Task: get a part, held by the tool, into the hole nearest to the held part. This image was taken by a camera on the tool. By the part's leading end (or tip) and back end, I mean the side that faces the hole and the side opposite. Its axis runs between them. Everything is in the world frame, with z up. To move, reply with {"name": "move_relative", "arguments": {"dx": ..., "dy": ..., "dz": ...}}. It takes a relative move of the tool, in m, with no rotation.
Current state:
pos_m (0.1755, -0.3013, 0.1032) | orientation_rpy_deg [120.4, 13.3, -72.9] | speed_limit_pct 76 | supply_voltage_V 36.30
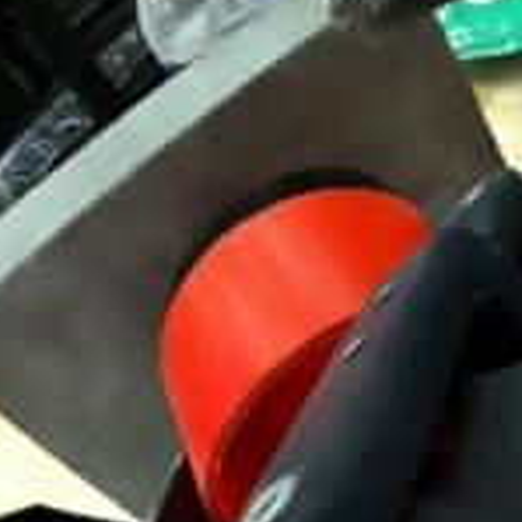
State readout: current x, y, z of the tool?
(0.1755, -0.3013, 0.1032)
